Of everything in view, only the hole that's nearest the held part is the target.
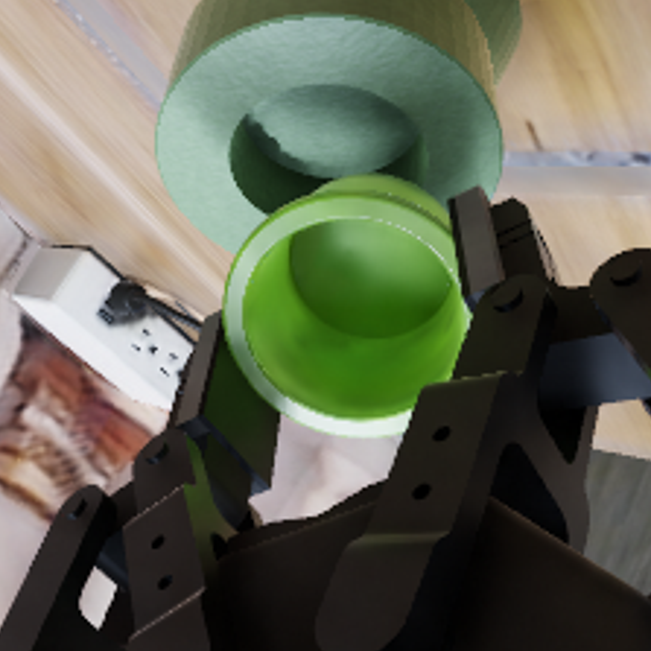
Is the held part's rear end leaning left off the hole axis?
yes
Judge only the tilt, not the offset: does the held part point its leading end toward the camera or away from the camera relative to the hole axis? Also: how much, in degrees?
25.9° away
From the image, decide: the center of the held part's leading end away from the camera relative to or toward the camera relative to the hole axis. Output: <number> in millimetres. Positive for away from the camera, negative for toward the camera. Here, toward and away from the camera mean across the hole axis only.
7.9
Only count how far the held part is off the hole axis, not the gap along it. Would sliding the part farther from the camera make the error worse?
Yes
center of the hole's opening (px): (327, 163)
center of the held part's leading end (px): (372, 258)
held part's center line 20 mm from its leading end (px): (362, 293)
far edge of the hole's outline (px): (326, 233)
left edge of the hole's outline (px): (228, 160)
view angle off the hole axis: 41.5°
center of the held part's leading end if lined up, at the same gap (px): (323, 231)
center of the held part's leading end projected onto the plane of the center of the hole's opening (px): (373, 190)
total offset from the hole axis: 13.7 mm
